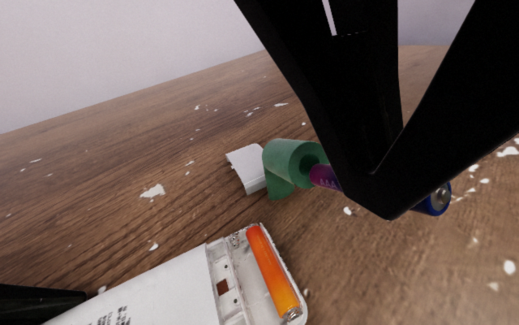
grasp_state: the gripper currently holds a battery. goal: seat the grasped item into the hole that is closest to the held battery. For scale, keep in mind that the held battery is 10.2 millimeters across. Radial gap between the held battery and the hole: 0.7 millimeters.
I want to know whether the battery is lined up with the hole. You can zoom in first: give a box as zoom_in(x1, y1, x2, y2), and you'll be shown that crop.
zoom_in(260, 120, 360, 220)
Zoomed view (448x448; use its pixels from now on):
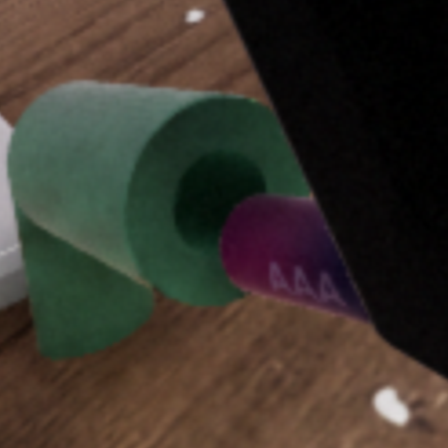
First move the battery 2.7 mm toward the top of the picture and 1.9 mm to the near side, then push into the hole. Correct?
No. Tilt the battery's rear end 7° toward the bottom of the picture, pivoting on its leading end. Then make that move, and slide it straight in.
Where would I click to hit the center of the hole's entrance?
(220, 203)
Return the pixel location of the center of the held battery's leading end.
(257, 243)
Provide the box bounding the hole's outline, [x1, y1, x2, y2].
[173, 149, 266, 256]
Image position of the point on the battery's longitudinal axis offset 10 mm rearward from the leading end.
(329, 255)
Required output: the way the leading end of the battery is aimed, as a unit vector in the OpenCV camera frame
[-0.35, -0.05, 0.94]
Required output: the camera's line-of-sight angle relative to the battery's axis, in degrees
39
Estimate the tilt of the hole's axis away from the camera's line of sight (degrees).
35
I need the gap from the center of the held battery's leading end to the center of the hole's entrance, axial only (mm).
5.4
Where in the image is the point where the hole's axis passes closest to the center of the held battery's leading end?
(251, 213)
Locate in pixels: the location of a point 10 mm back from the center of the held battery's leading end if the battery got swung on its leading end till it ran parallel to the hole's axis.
(325, 268)
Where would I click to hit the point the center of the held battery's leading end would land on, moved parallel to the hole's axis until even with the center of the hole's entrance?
(226, 232)
